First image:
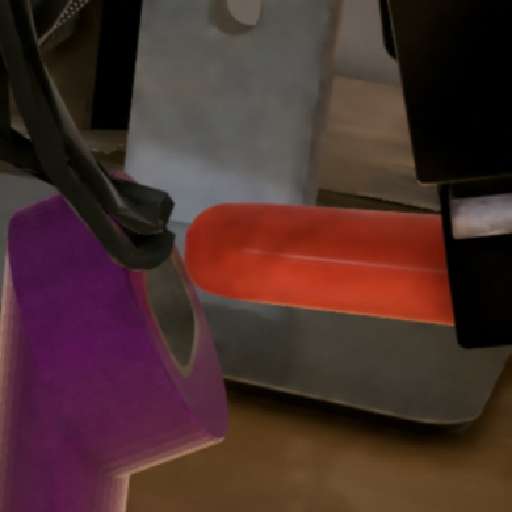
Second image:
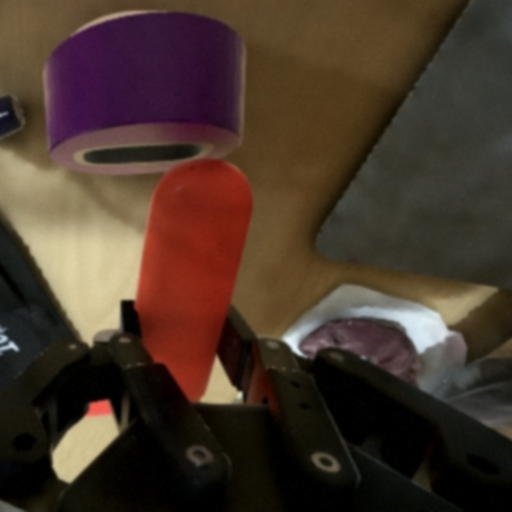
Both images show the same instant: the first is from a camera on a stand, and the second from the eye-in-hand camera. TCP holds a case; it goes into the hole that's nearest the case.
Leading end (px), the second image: x=209, y=160
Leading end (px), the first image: x=185, y=244
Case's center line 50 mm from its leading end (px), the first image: x=401, y=264
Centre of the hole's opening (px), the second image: x=141, y=155
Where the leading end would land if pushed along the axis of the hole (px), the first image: x=169, y=250

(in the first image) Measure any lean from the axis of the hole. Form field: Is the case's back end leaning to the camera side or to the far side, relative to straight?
The back end leans 3° to the far side.

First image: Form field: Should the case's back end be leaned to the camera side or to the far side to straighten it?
The back end should be leaned 3° to the camera side.

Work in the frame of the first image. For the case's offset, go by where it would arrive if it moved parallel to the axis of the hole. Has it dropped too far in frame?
No

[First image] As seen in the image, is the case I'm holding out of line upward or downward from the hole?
upward
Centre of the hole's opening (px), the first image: x=171, y=303
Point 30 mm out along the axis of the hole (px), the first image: x=295, y=256

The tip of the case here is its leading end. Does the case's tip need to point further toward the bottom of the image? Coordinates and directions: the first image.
Yes

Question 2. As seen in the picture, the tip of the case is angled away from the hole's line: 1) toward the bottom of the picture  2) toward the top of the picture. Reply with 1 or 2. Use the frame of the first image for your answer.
2
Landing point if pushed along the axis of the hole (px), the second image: x=209, y=146
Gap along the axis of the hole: 4.3 mm
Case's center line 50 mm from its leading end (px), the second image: x=184, y=286

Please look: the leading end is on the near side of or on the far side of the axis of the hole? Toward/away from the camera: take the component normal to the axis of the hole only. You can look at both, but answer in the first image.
Far side

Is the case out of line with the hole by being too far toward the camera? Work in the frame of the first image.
No
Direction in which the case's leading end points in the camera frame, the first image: [-0.97, -0.10, 0.21]
